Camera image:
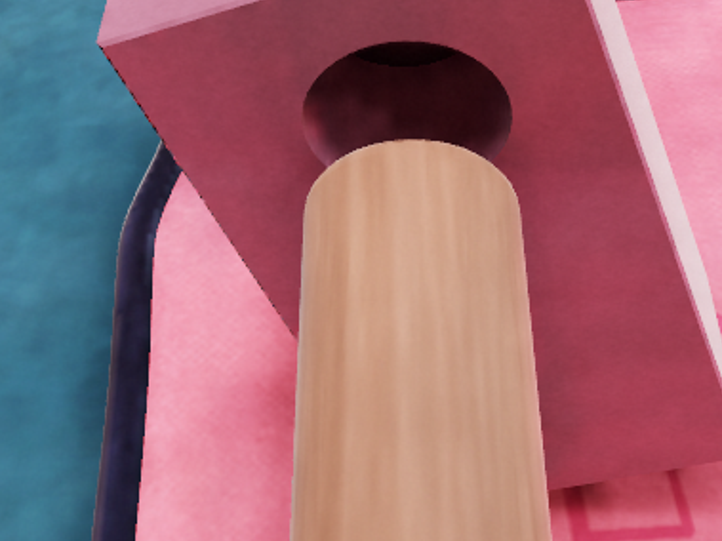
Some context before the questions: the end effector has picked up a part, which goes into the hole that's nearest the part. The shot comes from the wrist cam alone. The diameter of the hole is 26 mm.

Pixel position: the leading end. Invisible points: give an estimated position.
(410, 197)

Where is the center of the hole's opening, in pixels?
(406, 121)

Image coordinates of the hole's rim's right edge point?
(512, 119)

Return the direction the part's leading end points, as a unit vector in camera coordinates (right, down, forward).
[0.04, -0.72, 0.69]

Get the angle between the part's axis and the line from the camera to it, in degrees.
52

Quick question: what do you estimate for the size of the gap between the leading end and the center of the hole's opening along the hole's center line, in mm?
12.4

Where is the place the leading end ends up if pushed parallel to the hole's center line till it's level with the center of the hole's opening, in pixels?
(409, 124)

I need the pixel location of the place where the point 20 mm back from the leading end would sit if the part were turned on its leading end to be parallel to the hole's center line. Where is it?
(413, 337)

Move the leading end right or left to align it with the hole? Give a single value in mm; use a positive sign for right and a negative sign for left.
-0.4

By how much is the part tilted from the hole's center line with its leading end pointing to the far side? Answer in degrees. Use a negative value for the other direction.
-5

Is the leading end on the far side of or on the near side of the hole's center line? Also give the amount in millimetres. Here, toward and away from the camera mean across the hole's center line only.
0.5 mm to the far side

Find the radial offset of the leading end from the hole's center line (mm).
0.7
